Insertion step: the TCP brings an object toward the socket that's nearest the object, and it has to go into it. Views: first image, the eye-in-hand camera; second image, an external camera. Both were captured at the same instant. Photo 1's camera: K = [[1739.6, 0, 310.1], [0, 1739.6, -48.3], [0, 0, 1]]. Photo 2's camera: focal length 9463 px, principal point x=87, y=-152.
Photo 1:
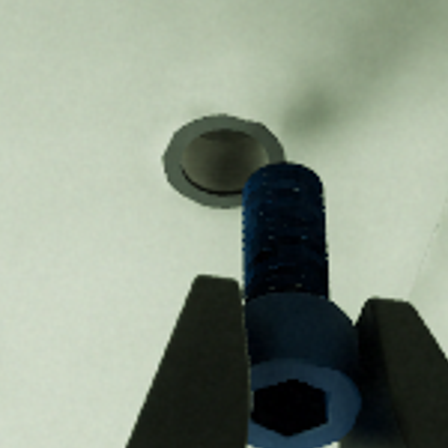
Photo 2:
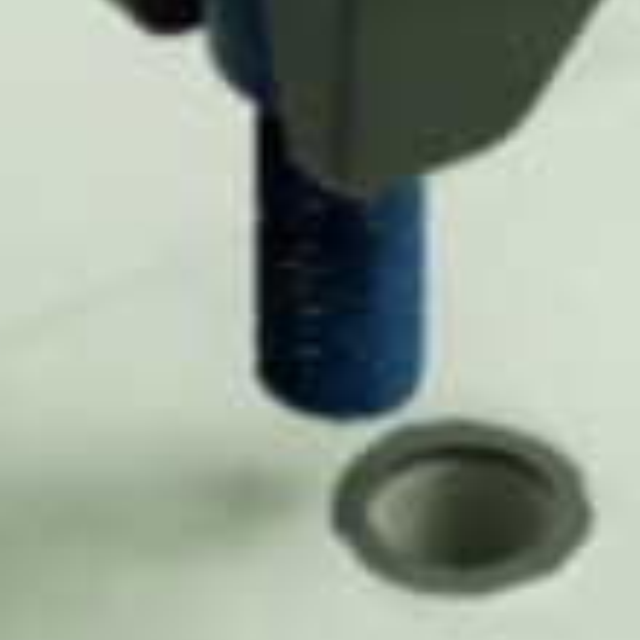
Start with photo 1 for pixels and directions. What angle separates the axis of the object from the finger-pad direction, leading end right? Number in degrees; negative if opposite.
+2

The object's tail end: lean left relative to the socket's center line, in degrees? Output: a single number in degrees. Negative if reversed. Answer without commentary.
0

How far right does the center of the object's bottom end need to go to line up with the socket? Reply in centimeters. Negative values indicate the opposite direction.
-0.59

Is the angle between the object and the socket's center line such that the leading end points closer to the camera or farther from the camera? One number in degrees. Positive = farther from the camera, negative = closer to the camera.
-1

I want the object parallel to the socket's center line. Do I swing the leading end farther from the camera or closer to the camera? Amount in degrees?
1 degree farther

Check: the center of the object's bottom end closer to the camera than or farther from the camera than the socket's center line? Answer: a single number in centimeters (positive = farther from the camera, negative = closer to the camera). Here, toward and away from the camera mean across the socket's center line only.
-0.21

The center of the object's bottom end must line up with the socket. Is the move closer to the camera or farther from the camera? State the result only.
Farther
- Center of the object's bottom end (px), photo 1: x=283, y=188
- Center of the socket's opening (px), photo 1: x=224, y=163
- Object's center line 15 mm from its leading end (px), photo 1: x=286, y=298
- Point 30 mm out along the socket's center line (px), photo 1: x=223, y=384
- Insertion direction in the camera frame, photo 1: [-0.04, -0.56, 0.83]
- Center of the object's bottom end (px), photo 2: x=340, y=374
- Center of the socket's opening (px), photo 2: x=462, y=506
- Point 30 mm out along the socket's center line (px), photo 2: x=462, y=19
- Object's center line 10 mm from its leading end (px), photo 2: x=340, y=212
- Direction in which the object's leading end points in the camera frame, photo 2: [0.01, 0.80, 0.59]
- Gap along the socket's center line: 0.65 cm
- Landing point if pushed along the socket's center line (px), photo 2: x=341, y=477
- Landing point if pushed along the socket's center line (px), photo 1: x=281, y=146
